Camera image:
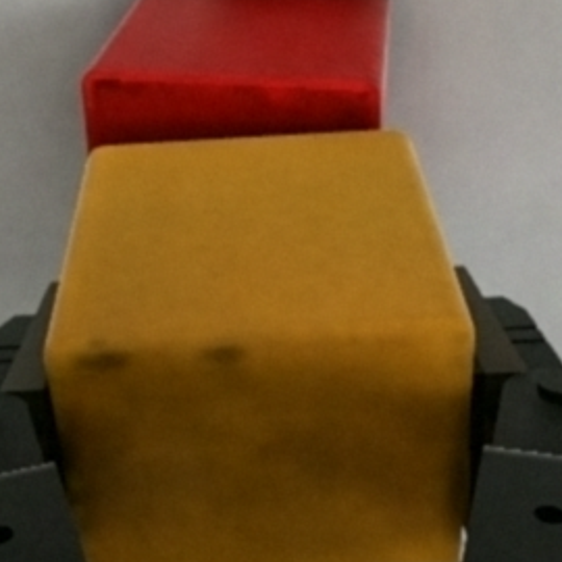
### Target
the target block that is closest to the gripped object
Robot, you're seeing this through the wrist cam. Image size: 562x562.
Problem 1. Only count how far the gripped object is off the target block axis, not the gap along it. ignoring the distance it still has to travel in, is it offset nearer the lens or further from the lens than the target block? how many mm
further from the lens, 3.3 mm
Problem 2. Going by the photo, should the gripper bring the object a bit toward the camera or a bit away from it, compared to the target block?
A bit toward the camera, 3.3 mm.
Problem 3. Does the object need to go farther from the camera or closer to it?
Closer to the camera, by 3.3 mm.
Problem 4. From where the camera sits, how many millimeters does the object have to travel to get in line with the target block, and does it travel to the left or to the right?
6.1 mm, to the left
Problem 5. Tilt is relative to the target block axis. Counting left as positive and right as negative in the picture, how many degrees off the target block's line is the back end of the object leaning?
-10°
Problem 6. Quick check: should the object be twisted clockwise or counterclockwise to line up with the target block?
clockwise
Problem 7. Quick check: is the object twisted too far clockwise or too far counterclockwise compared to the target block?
counterclockwise
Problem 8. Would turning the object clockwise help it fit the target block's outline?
Yes.
